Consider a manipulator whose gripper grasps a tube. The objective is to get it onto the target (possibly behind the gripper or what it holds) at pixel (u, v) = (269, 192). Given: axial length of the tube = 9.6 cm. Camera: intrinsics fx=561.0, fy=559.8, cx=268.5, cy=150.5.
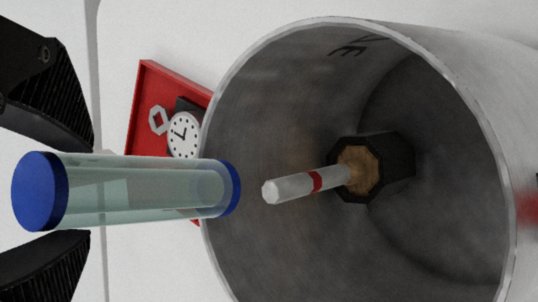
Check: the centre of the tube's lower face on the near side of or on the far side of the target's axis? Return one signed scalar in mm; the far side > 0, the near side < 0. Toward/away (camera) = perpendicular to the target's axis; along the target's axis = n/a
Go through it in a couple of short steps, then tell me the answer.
Leading end at (218, 188), target at (269, 192)
Gap along the axis ≈ 29.2 mm
Pushed straight on, it lands at (259, 179)
Its miss has a component of 6.8 px to the far side
Scale that way ≈ 1.43 px/mm
Offset = 6.8 / 1.43 = 4.8 mm
=> 4.8

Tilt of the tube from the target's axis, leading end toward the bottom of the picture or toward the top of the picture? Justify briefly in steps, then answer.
Leading end at (218, 188)
50 mm back along its center line: (137, 189)
If it were straight, that would be at (132, 208)
The difference has a component of 16.5 px toward the top of the picture
At about 2.43 px/mm, that's 16.5 / 2.43 = 6.8 mm
Its back end leans asin(6.8 / 50) = 8° that way, so its leading end points toward the bottom of the picture
=> Down

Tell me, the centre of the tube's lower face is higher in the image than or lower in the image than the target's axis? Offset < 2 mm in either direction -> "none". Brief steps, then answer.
Leading end at (218, 188), target at (269, 192)
Gap along the axis ≈ 29.2 mm
Pushed straight on, it lands at (259, 179)
Its miss has a component of 15.9 px toward the top of the picture
Scale that way ≈ 1.94 px/mm
Offset = 15.9 / 1.94 = 8.2 mm
=> Higher

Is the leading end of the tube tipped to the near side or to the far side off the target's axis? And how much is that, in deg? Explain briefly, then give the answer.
Leading end at (218, 188)
50 mm back along its center line: (137, 189)
If it were straight, that would be at (132, 208)
The difference has a component of 7.6 px to the near side
At about 1.43 px/mm, that's 7.6 / 1.43 = 5.3 mm
Its back end leans asin(5.3 / 50) = 6° that way, so its leading end points to the far side
=> Far side, 6 deg

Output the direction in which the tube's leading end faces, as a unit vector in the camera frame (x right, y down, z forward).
[0.60, 0.04, 0.80]

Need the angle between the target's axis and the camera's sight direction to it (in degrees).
42 deg
